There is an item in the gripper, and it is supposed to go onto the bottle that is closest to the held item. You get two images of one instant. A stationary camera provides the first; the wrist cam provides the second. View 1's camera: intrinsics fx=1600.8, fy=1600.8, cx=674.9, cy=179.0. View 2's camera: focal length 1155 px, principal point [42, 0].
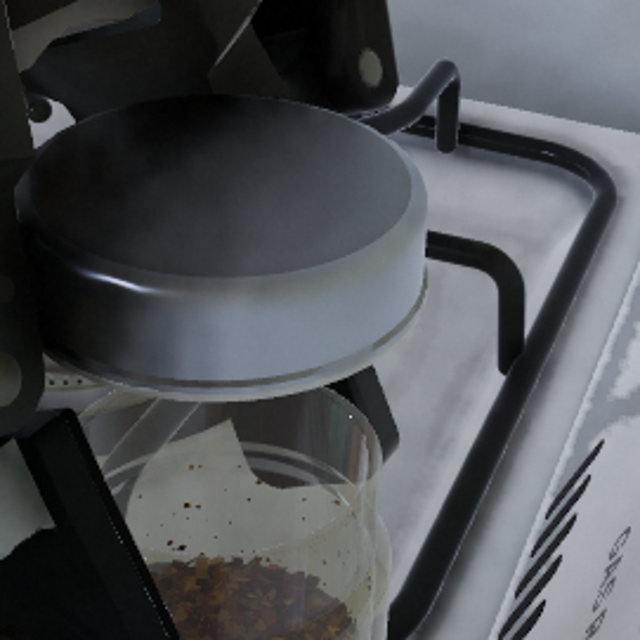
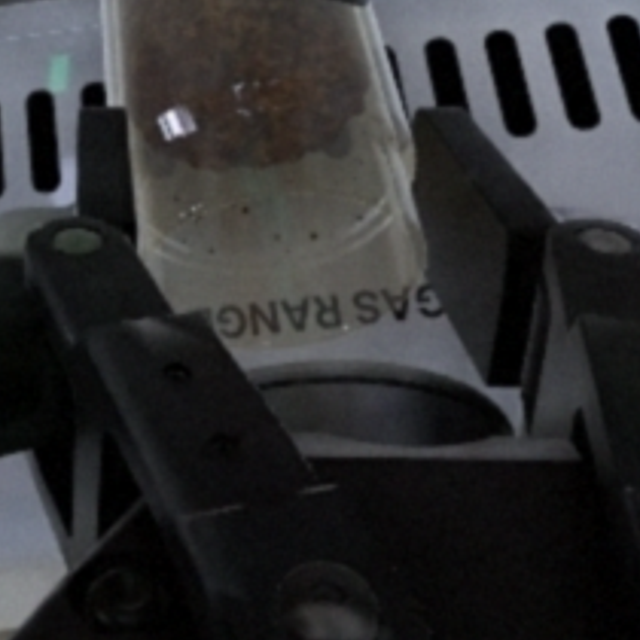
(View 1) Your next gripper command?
It's lined up and straight, so slide it straight on.
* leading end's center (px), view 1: [225, 283]
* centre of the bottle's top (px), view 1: [221, 456]
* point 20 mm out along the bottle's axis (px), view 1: [223, 318]
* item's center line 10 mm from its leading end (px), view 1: [226, 208]
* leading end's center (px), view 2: [311, 456]
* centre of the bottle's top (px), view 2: [278, 275]
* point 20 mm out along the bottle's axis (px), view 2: [303, 417]
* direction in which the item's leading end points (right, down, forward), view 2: [0.02, -0.69, 0.73]
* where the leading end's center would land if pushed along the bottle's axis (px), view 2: [279, 276]
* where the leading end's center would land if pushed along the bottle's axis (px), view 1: [222, 456]
